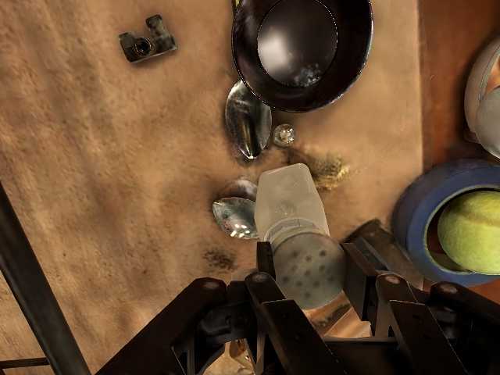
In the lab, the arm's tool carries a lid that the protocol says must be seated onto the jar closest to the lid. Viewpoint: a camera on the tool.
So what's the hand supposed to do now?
Swing the lid's back end 7.5° to the left and 15.2° away from the viewer, pivoting on its leading end. Shift the lid 2 mm to the left and 2 mm toward the viewer. Then guide it straight on.
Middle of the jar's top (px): (296, 253)
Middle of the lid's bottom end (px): (301, 261)
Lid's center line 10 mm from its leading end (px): (305, 268)
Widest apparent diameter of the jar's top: 63 px
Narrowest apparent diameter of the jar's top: 53 px
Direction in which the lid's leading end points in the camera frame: [-0.02, -0.08, 1.00]
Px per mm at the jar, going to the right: 1.8
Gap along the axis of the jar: 7 mm
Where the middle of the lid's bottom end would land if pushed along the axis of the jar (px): (300, 254)
